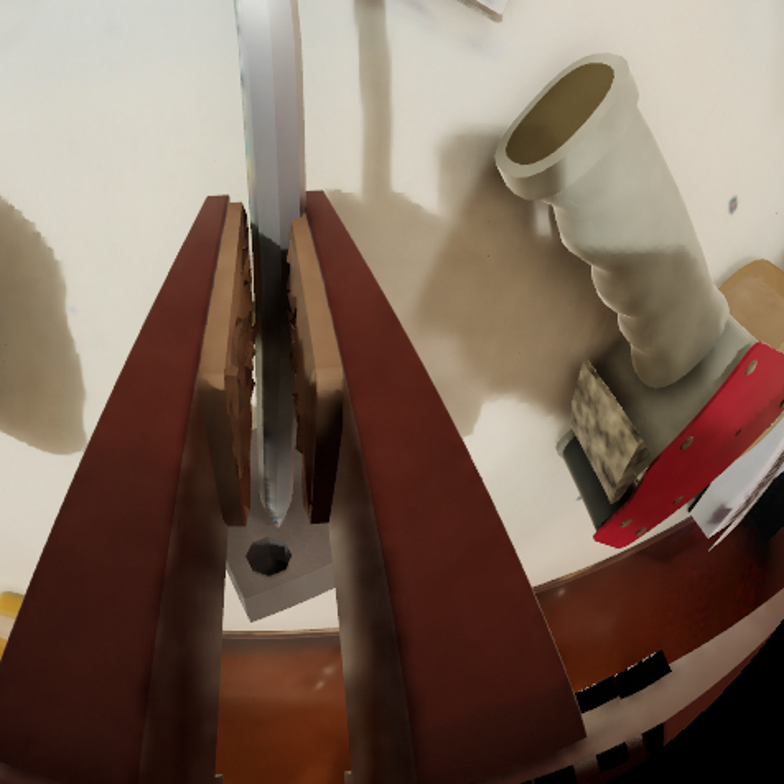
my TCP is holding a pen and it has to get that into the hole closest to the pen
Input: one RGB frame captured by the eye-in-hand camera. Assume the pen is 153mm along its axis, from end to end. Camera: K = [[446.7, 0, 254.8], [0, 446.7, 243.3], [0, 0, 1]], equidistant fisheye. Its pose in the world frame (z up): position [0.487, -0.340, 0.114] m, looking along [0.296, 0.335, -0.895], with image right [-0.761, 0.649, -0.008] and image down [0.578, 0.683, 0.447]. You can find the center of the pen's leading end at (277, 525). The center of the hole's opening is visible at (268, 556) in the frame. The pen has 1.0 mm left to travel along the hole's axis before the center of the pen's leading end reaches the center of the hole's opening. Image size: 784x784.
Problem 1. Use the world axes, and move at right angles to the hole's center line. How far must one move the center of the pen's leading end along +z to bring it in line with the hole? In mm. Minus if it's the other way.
8.7
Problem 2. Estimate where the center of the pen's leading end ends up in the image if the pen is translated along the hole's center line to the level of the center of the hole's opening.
(277, 527)
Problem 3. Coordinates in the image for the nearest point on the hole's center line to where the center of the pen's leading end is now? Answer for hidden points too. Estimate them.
(268, 554)
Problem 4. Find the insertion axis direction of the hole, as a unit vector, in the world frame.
[0.60, 0.80, 0.00]
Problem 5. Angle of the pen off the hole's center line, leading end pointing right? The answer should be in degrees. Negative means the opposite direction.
0
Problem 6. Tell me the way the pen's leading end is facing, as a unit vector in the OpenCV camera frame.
[0.05, 0.90, 0.44]
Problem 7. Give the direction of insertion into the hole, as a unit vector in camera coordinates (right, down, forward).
[0.06, 0.89, 0.45]
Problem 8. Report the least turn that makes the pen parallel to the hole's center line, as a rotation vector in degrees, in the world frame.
[0, 0, 0]
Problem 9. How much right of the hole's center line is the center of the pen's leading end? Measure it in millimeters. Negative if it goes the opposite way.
2.8
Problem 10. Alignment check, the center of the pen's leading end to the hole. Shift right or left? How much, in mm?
Left, 2.8 mm
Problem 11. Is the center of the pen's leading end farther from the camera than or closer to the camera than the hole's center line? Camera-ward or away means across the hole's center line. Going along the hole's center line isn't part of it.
Farther
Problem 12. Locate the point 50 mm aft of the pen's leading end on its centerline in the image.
(272, 402)
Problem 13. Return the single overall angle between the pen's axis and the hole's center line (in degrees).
0°
